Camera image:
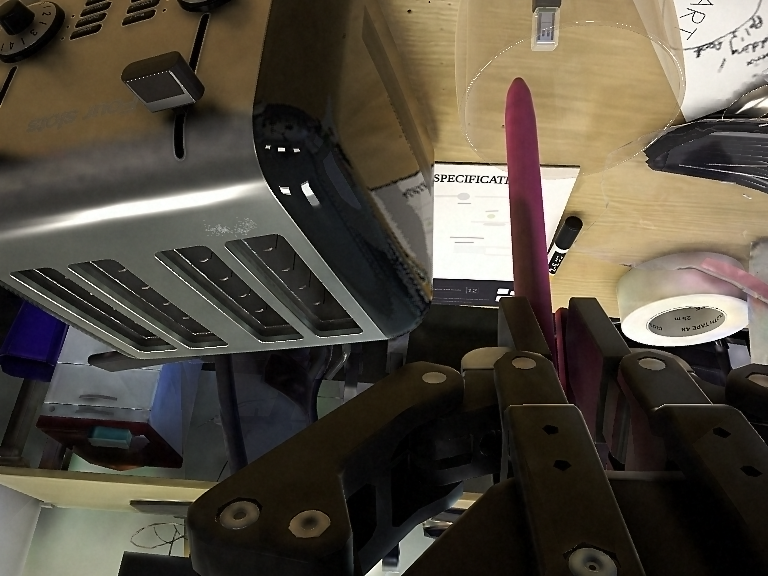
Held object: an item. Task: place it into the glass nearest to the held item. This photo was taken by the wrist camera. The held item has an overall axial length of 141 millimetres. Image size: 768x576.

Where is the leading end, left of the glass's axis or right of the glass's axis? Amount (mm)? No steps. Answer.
left, 15.8 mm
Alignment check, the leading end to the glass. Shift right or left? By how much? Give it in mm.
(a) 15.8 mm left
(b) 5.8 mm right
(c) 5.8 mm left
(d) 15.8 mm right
d
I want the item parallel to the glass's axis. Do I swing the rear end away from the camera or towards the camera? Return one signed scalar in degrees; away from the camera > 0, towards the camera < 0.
-1.5
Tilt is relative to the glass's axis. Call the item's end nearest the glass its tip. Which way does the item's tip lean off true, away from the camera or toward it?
Toward
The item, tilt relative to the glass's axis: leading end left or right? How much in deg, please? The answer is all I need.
left, 0.2°
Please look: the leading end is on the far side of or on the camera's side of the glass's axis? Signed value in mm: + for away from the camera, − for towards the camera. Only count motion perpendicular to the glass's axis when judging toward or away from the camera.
-20.3
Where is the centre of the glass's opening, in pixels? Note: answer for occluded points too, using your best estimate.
(568, 112)
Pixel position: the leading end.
(518, 78)
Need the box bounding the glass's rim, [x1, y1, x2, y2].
[465, 26, 679, 176]
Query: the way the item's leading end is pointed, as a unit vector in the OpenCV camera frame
[0.04, -0.89, 0.45]
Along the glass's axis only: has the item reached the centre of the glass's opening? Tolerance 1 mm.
yes
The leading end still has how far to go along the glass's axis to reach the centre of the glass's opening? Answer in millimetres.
0.2 mm
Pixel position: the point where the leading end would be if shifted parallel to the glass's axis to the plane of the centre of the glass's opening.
(518, 78)
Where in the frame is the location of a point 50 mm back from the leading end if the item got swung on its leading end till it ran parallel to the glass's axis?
(525, 197)
